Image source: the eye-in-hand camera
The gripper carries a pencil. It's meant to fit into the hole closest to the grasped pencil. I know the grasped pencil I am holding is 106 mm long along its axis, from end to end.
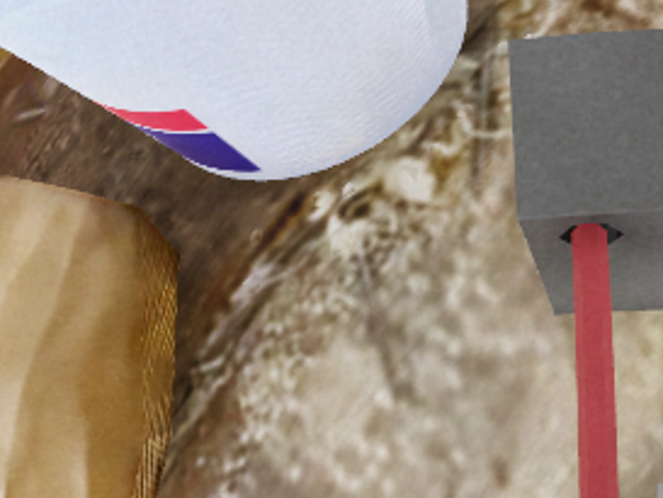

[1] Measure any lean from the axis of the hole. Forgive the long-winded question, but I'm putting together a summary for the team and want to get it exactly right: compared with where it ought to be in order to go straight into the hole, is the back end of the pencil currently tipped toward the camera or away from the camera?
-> Toward
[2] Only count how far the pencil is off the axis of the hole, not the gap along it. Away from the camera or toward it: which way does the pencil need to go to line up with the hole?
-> away
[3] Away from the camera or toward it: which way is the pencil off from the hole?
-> toward
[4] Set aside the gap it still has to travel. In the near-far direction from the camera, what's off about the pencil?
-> It's too near the camera.
